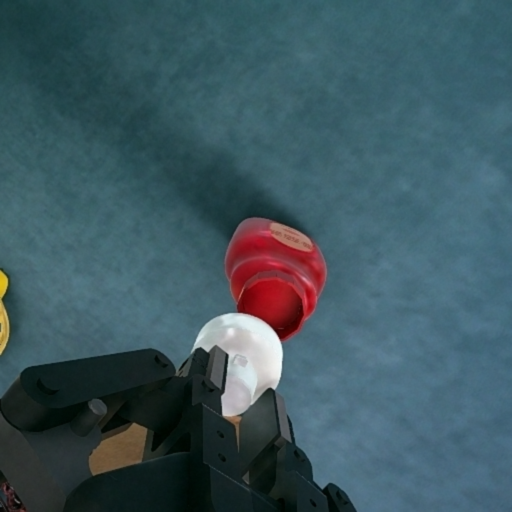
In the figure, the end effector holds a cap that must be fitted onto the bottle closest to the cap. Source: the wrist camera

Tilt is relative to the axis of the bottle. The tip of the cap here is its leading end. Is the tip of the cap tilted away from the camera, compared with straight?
No

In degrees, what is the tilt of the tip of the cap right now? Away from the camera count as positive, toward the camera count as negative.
-8°

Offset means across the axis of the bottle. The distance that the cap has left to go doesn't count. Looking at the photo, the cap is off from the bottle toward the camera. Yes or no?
No

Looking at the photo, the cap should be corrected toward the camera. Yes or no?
Yes
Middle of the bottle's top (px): (271,310)
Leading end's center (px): (238,351)
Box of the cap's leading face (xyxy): [195, 312, 282, 387]
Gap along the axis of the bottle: 21 mm
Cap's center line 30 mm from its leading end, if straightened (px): (232,382)
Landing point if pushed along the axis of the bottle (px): (242,333)
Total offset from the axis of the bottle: 20 mm
